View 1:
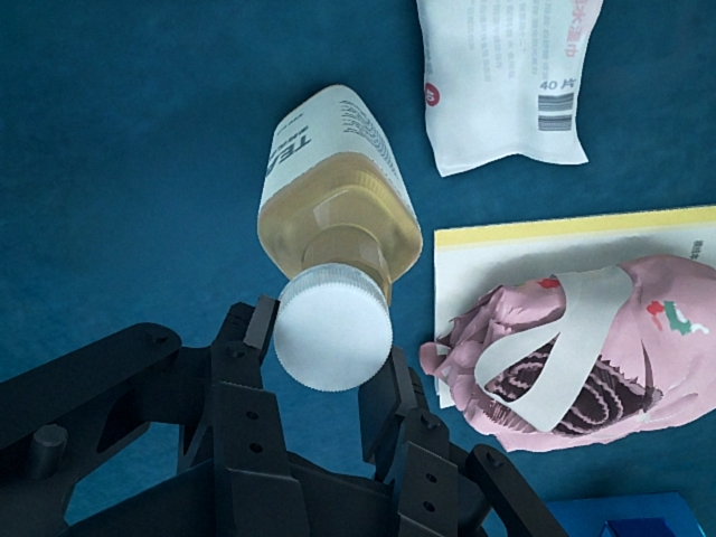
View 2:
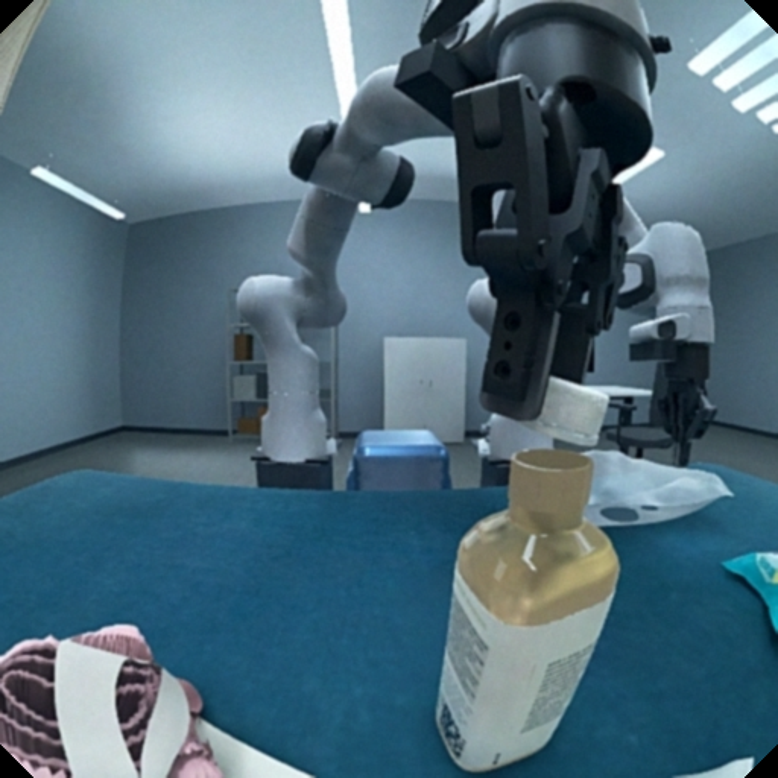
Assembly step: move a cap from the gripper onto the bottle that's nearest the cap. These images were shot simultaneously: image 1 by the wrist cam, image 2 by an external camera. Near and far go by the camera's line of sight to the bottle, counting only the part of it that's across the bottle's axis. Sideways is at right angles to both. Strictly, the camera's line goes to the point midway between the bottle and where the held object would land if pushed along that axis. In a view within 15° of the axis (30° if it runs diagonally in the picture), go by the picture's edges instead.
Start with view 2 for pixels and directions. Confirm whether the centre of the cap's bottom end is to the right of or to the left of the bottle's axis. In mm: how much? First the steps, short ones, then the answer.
Leading end at (550,428), bottle at (552,458)
Gap along the axis ≈ 10.7 mm
Pushed straight on, it lands at (548,455)
Its miss has a component of 4.0 px to the left
Scale that way ≈ 2.54 px/mm
Offset = 4.0 / 2.54 = 1.6 mm
So: 1.6 mm left
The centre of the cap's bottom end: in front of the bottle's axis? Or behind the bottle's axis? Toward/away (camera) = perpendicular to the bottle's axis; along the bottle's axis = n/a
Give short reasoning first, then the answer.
View 2: leading end at (550,428), bottle at (552,458)
View 1: leading end at (332,317), bottle at (346,296)
Let g be the gap along the axis, d the offset away from view 2's camera, and s the offset to the right in view 2
s ≈ -1.6 mm
In view 2 it looks 11.6 mm out along the axis: 0.97 g + 0.25 d = 11.6
In view 1 it looks -5.5 mm across the axis (right is positive): -0.99 d + 0.13 s = -5.5
Solving: g = 10.6 mm, d = 5.3 mm
So: Behind
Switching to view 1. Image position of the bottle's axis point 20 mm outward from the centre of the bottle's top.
(349,331)
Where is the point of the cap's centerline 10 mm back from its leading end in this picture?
(332,329)
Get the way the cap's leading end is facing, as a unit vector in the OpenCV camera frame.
[-0.06, -0.28, 0.96]
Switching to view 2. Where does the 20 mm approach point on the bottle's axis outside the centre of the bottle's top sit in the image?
(556,405)
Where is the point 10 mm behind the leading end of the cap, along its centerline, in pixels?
(559,403)
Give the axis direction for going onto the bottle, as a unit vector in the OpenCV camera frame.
[0.00, 1.00, 0.08]
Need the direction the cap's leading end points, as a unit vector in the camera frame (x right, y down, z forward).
[-0.25, 0.95, 0.18]
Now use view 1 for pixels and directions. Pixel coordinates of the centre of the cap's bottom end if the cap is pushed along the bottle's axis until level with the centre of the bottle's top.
(331,299)
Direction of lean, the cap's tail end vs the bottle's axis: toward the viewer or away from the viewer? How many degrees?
15° toward
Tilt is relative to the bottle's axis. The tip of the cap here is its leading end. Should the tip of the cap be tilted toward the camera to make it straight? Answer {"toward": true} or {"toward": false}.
{"toward": true}
